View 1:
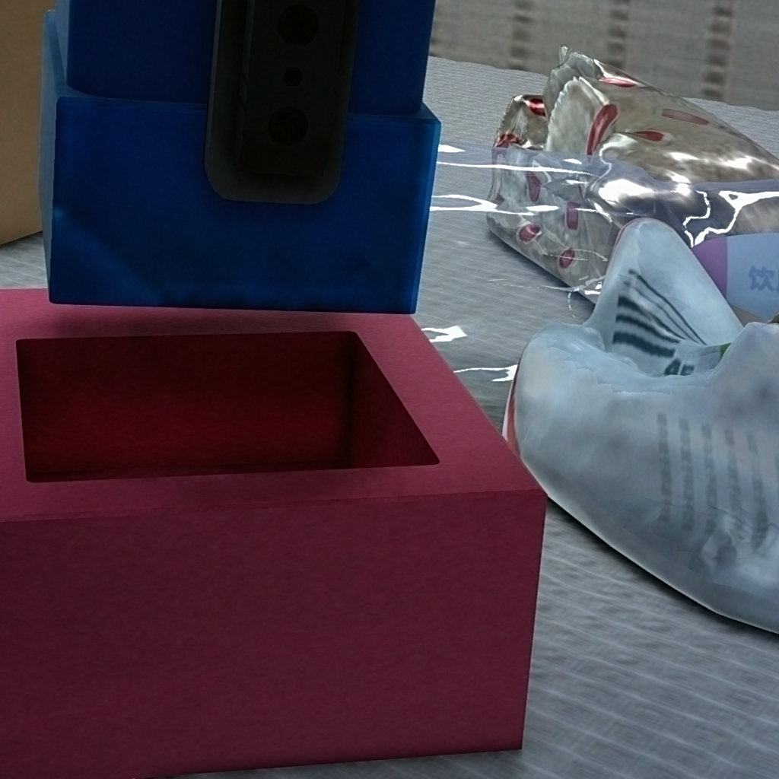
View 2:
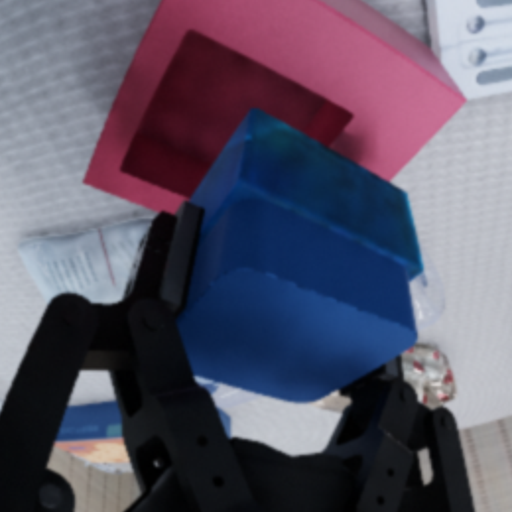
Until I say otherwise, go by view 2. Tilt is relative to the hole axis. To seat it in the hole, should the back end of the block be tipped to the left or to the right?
right
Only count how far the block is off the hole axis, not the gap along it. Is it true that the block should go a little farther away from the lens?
No
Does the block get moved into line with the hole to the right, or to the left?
left
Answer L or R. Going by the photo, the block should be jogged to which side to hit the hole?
L
